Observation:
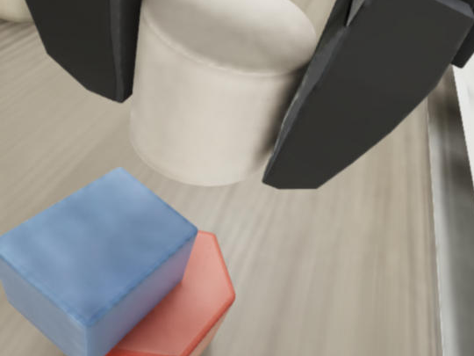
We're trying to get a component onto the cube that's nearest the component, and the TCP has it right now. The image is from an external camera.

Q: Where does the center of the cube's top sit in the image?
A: (105, 234)

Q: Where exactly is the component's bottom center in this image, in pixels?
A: (207, 129)

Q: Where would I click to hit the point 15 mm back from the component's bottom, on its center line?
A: (220, 78)

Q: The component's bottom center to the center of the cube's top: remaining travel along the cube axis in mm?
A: 29 mm

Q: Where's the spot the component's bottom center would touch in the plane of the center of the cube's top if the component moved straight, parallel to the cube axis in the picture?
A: (187, 203)

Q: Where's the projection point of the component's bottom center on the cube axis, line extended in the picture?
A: (107, 155)

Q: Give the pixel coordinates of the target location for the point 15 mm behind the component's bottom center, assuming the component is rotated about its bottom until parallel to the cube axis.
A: (220, 77)

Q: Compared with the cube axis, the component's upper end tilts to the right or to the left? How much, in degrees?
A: 0°

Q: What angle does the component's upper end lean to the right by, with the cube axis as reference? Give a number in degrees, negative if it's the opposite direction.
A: 0

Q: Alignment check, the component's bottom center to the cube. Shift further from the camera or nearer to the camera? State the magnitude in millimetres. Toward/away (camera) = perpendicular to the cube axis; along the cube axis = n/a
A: 9 mm nearer

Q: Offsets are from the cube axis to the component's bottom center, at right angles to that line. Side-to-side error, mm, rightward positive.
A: 17 mm

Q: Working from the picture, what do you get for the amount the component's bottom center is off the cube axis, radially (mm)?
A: 20
